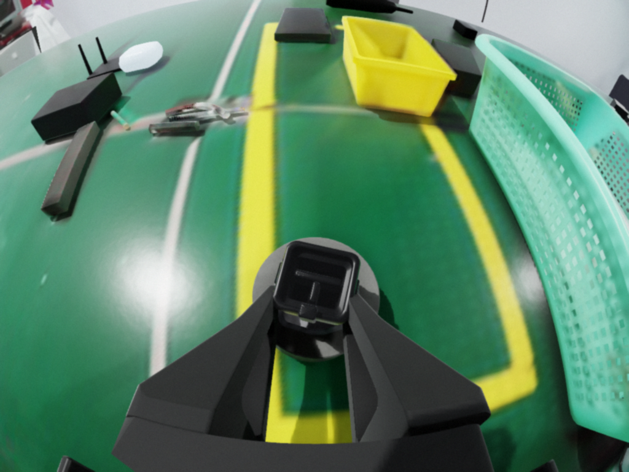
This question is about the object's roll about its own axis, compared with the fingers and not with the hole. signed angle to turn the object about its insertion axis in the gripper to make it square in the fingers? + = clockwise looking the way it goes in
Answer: -13°
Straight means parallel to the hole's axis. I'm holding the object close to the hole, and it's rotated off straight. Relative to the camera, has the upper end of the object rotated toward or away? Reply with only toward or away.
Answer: toward
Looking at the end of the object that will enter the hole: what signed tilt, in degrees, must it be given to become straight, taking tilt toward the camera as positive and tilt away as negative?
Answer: 7°
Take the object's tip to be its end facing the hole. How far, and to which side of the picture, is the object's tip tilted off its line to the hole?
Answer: 4° to the right
